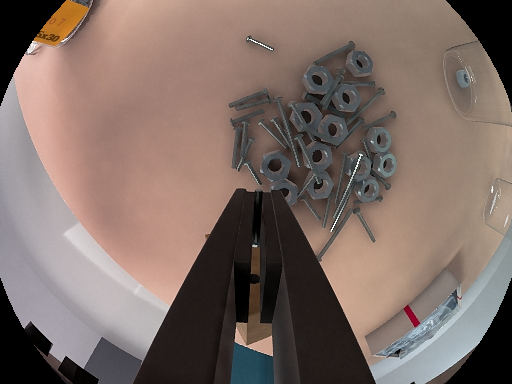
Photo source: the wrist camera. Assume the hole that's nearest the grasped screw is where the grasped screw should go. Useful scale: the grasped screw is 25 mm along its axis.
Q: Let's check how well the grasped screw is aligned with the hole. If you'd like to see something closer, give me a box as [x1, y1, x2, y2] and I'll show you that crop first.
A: [180, 170, 320, 310]
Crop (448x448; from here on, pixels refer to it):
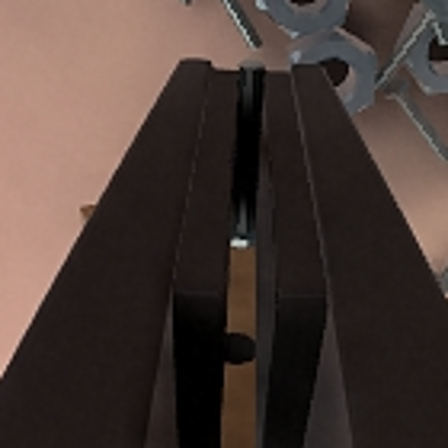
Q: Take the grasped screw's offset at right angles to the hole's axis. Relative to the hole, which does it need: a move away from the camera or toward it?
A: away
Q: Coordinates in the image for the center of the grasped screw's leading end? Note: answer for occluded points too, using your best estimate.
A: (242, 243)
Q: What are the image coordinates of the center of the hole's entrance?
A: (235, 348)
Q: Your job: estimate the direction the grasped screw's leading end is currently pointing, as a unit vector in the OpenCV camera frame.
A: [-0.04, 0.96, 0.29]
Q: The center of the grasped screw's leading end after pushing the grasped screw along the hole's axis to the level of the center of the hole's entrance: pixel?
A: (236, 357)
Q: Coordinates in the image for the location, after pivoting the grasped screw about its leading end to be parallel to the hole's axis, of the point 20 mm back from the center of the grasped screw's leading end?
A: (249, 101)
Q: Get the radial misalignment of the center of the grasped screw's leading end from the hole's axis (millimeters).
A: 2.1 mm
